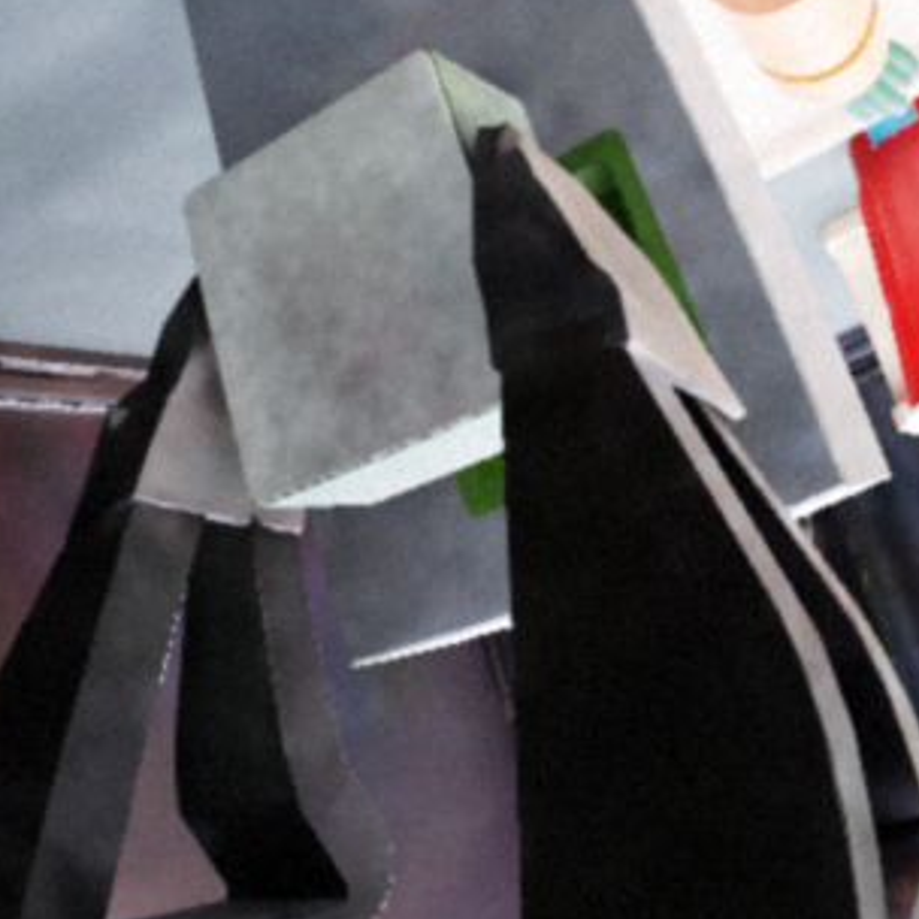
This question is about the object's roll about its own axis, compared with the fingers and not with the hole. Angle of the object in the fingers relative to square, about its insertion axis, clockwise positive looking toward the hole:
-4°

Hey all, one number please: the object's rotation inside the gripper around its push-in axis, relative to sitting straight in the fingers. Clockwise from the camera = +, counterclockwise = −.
-4°

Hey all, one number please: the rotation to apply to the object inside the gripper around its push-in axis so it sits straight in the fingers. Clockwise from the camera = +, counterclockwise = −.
4°

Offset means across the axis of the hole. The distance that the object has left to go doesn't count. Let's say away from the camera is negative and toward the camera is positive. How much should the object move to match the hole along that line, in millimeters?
-6.9 mm

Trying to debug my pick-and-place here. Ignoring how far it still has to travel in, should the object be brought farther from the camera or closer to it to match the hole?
Farther

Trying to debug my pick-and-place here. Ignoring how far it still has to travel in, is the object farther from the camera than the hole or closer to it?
Closer
